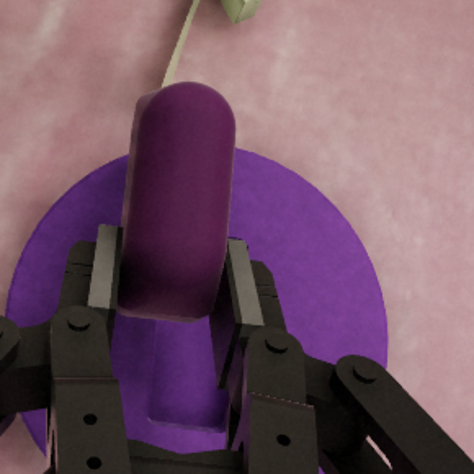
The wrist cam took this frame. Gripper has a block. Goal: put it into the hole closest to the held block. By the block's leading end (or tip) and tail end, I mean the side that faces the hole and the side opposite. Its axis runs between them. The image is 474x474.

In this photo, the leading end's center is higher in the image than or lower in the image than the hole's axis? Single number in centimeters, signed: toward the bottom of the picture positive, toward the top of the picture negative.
-3.43

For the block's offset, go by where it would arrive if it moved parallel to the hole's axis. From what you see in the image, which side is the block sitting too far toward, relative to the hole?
The left

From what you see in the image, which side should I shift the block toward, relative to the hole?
The right

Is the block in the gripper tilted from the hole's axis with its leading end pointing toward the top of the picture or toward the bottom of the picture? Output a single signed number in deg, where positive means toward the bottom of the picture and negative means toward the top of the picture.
4

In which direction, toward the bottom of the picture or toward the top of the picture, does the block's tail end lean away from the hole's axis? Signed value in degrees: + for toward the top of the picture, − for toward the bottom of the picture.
4
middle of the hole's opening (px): (198, 329)
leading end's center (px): (167, 215)
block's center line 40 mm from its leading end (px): (186, 176)
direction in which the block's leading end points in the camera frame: [-0.05, 0.23, 0.97]

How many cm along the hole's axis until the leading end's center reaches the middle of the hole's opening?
Hard to tell when looking along the axis: roughly 1.20 to 3.50 cm. A side view would settle it.
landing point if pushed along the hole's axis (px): (158, 227)
